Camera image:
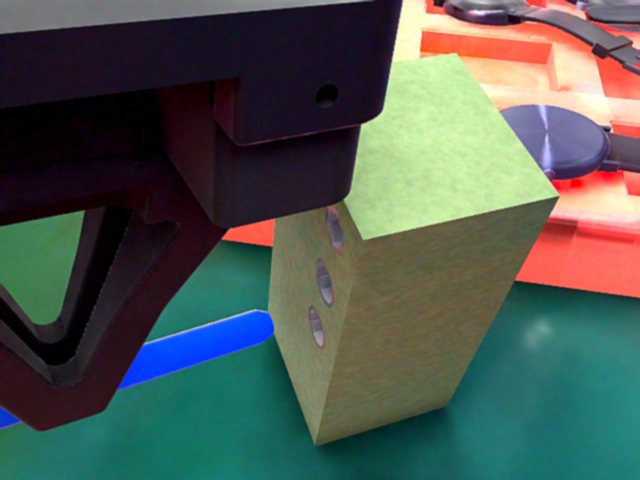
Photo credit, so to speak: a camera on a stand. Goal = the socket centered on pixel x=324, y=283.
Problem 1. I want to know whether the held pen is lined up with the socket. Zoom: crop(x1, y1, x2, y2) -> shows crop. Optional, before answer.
crop(160, 230, 380, 450)
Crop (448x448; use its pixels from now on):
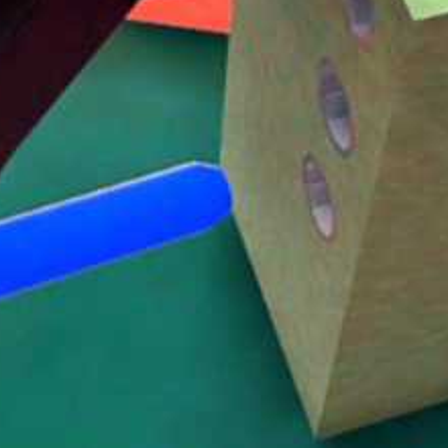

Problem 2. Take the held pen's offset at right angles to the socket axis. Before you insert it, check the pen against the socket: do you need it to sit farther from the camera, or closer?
Closer

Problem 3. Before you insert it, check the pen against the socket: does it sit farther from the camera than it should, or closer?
Farther

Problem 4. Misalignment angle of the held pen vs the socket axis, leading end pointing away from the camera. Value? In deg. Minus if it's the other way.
8

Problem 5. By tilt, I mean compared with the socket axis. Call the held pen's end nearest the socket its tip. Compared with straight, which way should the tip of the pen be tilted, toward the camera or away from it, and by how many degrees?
Toward the camera, 8°

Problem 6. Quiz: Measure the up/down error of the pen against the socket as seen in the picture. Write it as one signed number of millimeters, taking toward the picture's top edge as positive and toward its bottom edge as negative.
-5.8 mm

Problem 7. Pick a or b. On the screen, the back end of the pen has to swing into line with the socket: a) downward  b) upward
b

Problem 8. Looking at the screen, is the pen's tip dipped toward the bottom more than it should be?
No

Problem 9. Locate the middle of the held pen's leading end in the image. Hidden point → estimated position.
[221, 189]

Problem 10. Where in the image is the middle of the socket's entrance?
[335, 108]

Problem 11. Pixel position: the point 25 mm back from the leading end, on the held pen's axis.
[10, 256]

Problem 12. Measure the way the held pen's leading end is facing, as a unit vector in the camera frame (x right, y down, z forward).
[0.87, -0.24, 0.42]

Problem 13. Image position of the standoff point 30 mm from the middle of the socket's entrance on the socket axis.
[67, 172]

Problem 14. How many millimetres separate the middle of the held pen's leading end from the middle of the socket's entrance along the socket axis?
12.5 mm

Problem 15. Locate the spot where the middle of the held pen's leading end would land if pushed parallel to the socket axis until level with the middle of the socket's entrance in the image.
[324, 163]

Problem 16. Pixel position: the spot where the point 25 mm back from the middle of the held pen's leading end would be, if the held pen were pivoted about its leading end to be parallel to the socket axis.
[3, 243]
